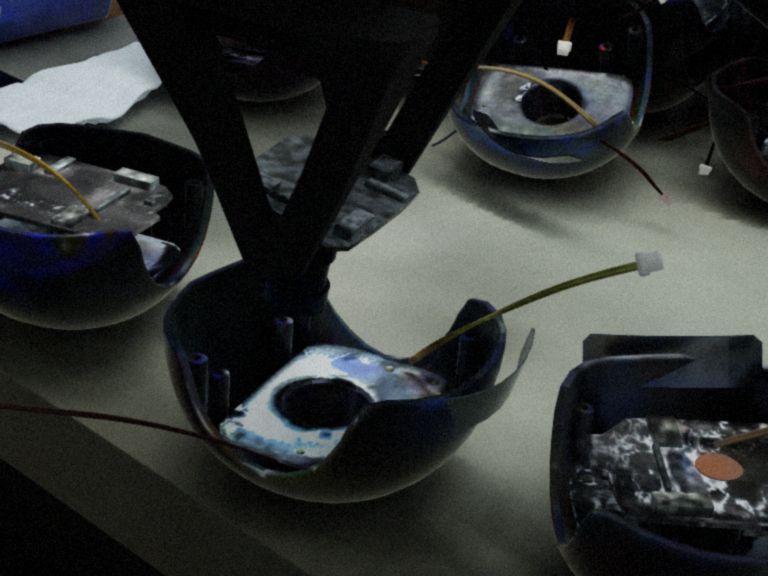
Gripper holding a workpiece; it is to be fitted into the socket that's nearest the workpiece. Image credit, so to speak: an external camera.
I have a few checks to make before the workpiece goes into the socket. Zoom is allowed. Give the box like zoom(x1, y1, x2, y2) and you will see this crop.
zoom(150, 200, 430, 480)
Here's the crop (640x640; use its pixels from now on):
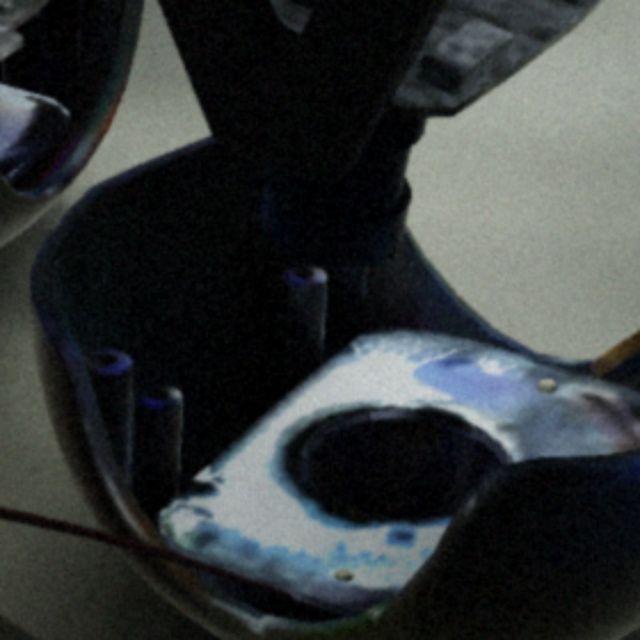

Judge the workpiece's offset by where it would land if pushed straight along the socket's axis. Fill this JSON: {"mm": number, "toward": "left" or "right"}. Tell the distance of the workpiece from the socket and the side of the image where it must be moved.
{"mm": 10.6, "toward": "right"}

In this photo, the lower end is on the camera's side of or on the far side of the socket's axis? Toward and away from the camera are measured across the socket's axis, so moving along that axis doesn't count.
far side

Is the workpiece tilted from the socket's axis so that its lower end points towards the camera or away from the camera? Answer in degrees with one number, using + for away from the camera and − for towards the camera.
5

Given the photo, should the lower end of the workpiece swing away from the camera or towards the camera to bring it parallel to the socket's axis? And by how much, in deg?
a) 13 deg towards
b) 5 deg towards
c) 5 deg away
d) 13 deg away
b
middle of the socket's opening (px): [408, 462]
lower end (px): [329, 230]
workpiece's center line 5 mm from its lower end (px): [337, 193]
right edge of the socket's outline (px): [513, 469]
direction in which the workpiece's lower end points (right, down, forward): [-0.20, 0.83, 0.53]
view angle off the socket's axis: 59 deg

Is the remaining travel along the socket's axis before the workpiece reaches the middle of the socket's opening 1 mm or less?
no
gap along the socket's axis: 27.2 mm
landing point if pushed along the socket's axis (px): [315, 442]
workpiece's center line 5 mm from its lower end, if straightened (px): [332, 190]
